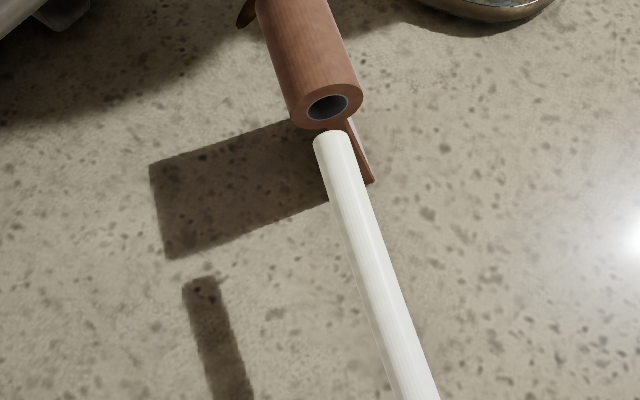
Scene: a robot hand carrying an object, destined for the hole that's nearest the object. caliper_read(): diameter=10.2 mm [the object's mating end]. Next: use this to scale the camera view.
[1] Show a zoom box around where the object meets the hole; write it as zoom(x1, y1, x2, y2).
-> zoom(240, 60, 420, 240)
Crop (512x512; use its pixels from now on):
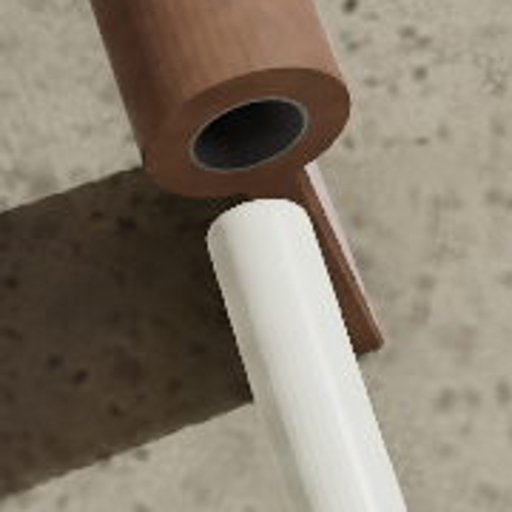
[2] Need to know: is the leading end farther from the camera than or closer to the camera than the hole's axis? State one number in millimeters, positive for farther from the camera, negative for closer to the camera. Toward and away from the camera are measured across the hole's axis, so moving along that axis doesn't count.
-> -2.8
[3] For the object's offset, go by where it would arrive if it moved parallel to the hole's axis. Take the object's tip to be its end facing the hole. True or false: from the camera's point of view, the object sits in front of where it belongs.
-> True
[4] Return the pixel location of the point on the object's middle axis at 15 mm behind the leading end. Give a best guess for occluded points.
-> (296, 360)
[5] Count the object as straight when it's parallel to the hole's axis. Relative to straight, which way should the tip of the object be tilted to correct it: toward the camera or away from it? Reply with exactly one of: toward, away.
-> away
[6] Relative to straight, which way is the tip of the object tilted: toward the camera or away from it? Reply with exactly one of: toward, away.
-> toward
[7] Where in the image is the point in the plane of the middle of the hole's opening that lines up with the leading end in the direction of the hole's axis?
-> (222, 129)
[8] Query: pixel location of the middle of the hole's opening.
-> (249, 135)
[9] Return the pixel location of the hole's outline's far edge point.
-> (258, 163)
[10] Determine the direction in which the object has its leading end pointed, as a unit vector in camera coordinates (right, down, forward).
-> [-0.26, -0.92, 0.28]
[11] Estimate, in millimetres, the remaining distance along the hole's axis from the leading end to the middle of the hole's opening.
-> 10.0 mm
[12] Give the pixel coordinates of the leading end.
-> (252, 215)
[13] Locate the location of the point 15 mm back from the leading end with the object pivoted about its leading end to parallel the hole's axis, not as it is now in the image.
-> (301, 352)
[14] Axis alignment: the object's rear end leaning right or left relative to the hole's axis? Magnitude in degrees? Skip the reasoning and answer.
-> 3 degrees left
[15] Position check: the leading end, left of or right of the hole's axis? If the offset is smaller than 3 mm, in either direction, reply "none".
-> none
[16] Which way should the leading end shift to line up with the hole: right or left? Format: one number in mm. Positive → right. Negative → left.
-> +2.3
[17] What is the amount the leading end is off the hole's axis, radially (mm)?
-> 3.6
